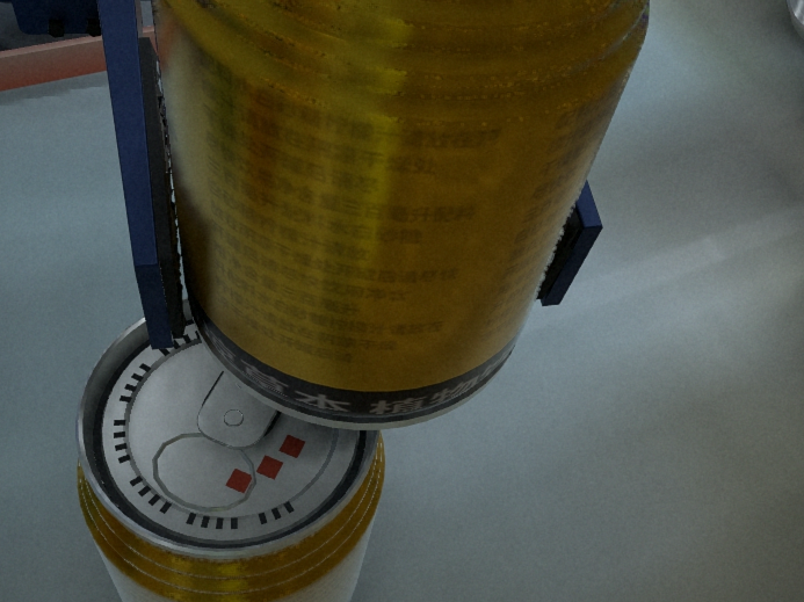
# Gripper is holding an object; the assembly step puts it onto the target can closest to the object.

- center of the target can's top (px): x=233, y=409
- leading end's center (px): x=359, y=284
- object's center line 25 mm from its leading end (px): x=372, y=194
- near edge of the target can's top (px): x=219, y=556
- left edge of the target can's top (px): x=76, y=404
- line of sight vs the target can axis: 28°
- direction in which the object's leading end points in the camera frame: [-0.16, 0.57, 0.81]
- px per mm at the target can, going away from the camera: 4.5
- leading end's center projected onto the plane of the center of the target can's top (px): x=351, y=337
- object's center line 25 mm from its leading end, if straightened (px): x=372, y=197
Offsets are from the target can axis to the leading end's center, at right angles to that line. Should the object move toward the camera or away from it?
toward
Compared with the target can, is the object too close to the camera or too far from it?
Too far
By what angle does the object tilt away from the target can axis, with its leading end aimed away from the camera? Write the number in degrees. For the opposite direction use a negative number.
-2
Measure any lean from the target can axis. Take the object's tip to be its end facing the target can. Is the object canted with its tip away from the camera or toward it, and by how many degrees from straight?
Tip toward the camera, 2°
